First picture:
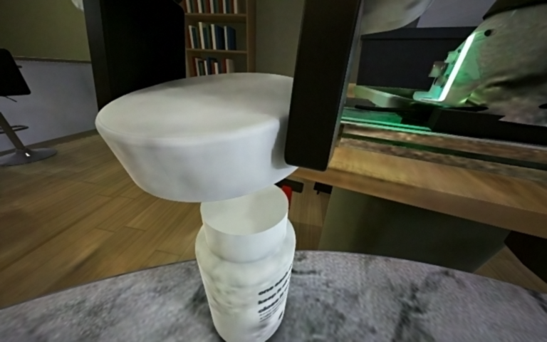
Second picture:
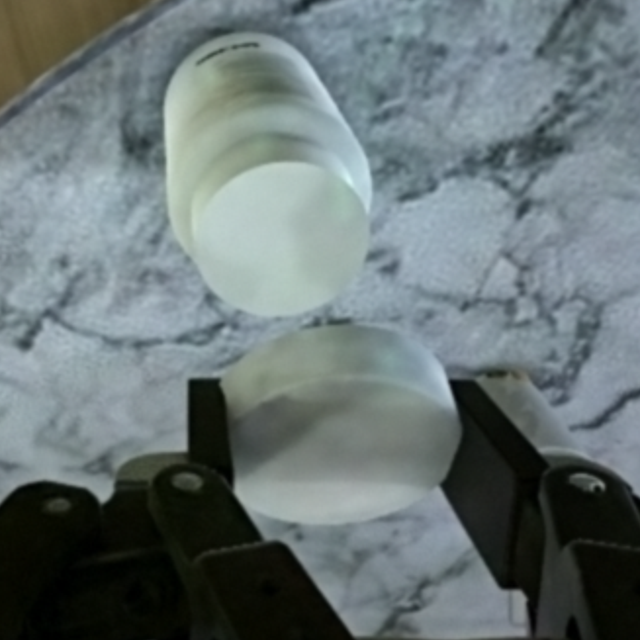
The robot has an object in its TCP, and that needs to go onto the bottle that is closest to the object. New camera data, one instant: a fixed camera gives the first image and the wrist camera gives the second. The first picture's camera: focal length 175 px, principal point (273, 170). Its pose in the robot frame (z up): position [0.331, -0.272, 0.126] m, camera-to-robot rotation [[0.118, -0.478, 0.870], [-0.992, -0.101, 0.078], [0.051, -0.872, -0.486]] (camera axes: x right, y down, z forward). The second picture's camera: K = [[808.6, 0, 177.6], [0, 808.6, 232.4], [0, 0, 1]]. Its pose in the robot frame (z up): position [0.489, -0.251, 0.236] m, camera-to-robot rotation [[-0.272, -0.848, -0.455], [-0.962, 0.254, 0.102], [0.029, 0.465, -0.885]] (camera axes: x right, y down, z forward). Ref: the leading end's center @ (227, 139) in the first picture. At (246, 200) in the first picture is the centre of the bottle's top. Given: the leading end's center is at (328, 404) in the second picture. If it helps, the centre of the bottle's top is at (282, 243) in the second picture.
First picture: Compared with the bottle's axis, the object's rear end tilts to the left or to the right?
left
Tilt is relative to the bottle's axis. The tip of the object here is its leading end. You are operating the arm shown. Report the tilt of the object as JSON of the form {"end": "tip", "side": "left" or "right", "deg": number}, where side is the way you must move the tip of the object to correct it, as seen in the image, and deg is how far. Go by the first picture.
{"end": "tip", "side": "left", "deg": 7}
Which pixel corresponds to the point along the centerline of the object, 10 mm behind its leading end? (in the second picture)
(336, 446)
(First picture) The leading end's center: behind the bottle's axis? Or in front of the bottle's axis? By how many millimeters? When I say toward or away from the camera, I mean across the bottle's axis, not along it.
in front, 17.3 mm
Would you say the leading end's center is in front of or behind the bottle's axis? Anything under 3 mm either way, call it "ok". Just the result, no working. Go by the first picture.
in front
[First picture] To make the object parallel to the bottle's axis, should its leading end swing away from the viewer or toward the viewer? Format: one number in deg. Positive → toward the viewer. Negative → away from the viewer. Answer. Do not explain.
9
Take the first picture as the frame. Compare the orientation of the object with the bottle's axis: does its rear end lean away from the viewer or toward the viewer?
toward
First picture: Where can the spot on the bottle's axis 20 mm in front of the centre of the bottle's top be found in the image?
(244, 162)
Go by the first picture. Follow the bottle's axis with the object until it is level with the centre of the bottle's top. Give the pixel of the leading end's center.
(234, 230)
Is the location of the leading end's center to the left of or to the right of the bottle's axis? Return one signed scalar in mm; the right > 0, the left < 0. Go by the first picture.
-5.4
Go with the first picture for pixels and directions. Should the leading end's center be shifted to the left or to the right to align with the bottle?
right
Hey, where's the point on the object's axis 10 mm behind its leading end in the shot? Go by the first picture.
(219, 103)
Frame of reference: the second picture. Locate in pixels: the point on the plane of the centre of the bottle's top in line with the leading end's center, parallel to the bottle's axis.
(299, 306)
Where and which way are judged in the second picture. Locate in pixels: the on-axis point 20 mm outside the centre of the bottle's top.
(295, 288)
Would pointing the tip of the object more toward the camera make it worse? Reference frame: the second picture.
Yes
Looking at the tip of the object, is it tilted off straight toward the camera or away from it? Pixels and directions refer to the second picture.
Toward
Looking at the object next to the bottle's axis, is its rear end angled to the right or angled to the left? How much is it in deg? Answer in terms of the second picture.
left, 4 degrees
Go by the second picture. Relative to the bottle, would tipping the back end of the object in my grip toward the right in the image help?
Yes
